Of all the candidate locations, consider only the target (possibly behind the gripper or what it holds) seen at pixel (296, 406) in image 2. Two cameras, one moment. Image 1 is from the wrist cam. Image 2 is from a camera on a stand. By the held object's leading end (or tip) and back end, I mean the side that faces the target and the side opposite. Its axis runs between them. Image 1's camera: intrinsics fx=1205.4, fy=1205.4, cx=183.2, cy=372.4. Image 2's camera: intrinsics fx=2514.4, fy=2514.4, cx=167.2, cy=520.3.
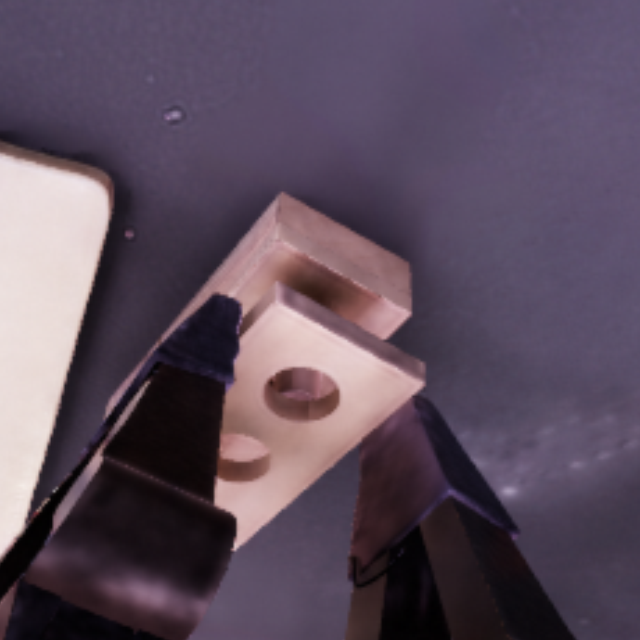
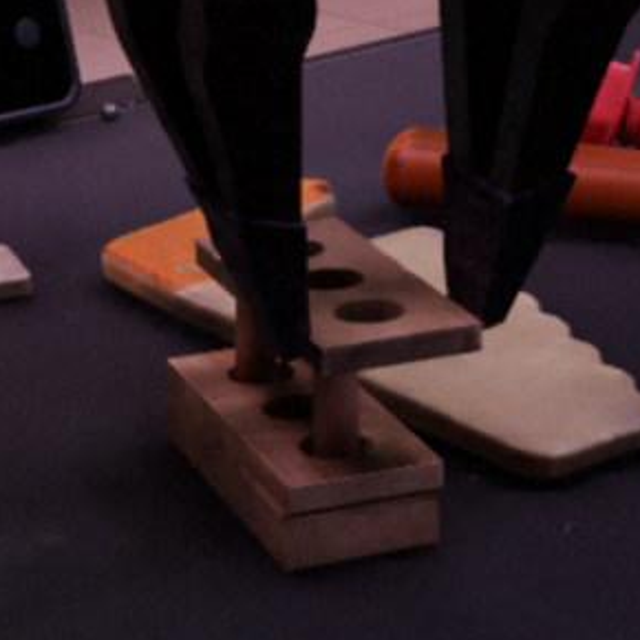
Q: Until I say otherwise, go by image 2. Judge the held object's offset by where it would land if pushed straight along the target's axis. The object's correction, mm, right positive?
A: -6.7 mm
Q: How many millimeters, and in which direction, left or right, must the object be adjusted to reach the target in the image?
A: 6.7 mm, left
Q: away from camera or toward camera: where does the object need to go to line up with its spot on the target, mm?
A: away from camera, 6.2 mm
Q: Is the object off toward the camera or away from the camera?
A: toward the camera
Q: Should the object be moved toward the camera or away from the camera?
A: away from the camera
